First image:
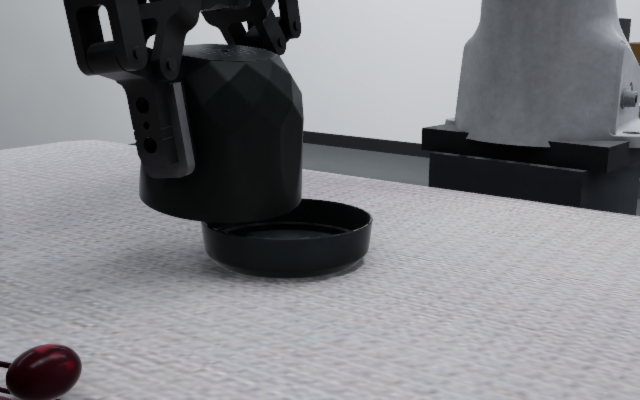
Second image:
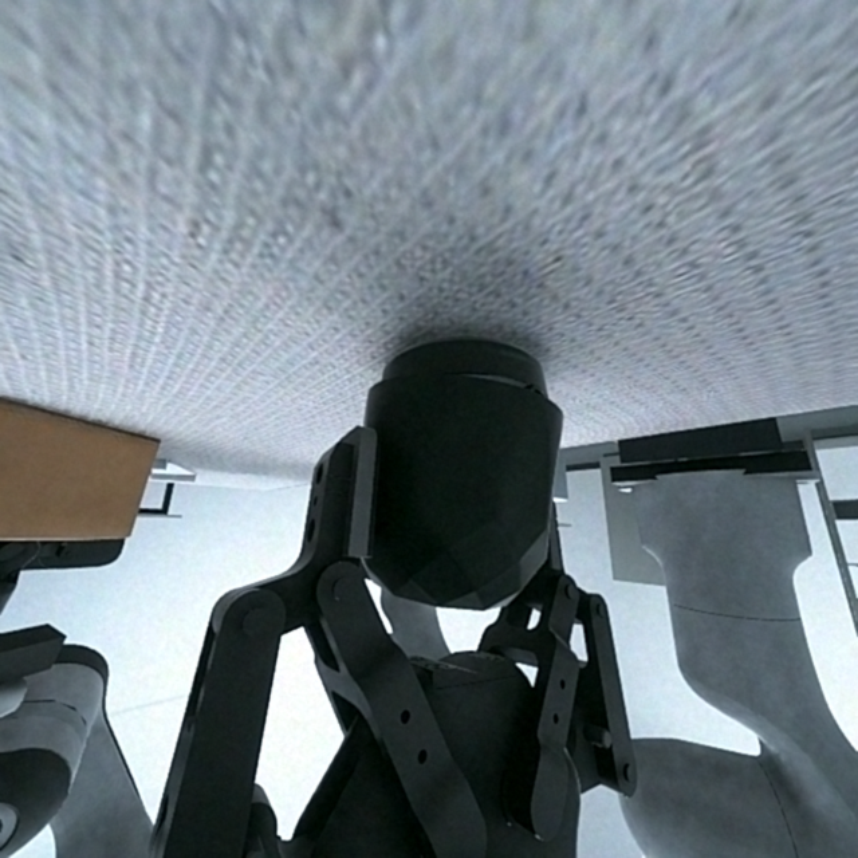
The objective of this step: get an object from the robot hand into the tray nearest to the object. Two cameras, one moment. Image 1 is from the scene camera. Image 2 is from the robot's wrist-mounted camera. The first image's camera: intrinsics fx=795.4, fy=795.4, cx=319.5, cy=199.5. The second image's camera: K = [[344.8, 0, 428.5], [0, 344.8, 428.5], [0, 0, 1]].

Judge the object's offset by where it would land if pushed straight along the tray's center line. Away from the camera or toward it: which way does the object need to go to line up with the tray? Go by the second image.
away

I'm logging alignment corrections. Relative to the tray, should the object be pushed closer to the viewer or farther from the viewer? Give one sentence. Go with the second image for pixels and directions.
It should be pushed farther from the viewer.

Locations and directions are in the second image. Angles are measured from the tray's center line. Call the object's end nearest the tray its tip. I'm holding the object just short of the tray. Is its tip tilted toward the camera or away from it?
Toward the camera.

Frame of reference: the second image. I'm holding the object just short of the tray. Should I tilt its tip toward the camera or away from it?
Away from the camera.

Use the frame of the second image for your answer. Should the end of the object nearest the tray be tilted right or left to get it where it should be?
left

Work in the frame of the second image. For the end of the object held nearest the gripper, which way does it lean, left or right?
left
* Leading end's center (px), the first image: [221, 193]
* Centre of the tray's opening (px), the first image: [286, 216]
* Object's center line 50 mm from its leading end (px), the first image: [224, 86]
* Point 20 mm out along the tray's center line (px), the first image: [287, 175]
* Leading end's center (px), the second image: [462, 412]
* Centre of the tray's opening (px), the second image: [461, 408]
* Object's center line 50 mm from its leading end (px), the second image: [444, 544]
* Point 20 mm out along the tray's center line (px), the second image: [461, 448]
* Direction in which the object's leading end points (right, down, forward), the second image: [0.15, -0.96, 0.23]
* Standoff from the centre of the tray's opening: 12.2 mm
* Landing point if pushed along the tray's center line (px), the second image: [462, 383]
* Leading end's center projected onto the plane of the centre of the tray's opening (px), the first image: [221, 219]

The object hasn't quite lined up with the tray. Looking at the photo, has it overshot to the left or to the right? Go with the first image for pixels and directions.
It has overshot to the left.
